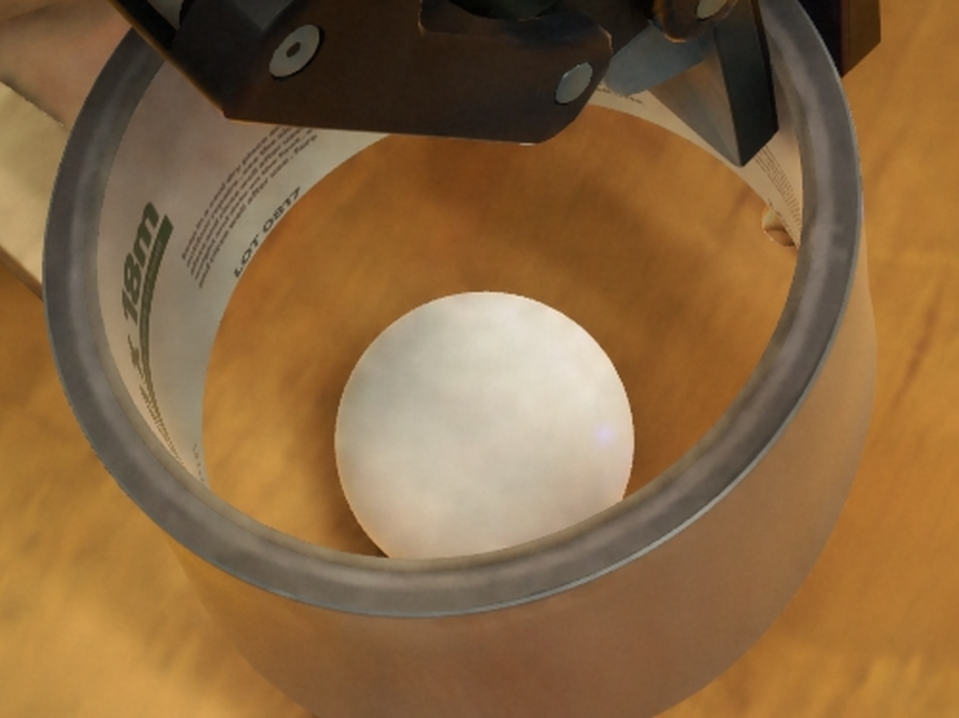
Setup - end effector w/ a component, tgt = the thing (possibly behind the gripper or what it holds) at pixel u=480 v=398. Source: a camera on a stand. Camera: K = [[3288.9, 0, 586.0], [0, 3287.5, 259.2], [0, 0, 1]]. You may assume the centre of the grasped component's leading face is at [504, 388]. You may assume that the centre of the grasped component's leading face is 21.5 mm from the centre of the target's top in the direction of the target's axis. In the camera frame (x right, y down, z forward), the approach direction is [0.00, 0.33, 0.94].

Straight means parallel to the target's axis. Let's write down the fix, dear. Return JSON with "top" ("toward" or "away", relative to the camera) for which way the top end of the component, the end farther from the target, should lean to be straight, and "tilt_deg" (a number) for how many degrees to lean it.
{"top": "toward", "tilt_deg": 7}
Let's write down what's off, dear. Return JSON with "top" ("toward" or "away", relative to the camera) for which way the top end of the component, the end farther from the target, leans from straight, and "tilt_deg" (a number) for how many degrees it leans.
{"top": "away", "tilt_deg": 7}
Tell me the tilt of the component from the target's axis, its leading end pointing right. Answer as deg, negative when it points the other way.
7
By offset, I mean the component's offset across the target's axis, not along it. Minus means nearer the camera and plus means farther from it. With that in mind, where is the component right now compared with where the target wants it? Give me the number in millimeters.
-5.7 mm
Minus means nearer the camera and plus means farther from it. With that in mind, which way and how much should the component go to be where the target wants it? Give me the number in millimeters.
+5.7 mm
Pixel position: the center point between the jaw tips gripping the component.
[745, 47]
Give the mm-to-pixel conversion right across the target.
7.8
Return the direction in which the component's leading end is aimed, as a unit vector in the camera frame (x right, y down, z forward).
[0.14, 0.43, 0.89]
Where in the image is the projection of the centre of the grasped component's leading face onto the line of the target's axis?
[476, 345]
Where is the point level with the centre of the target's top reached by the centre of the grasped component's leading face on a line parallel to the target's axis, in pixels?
[507, 439]
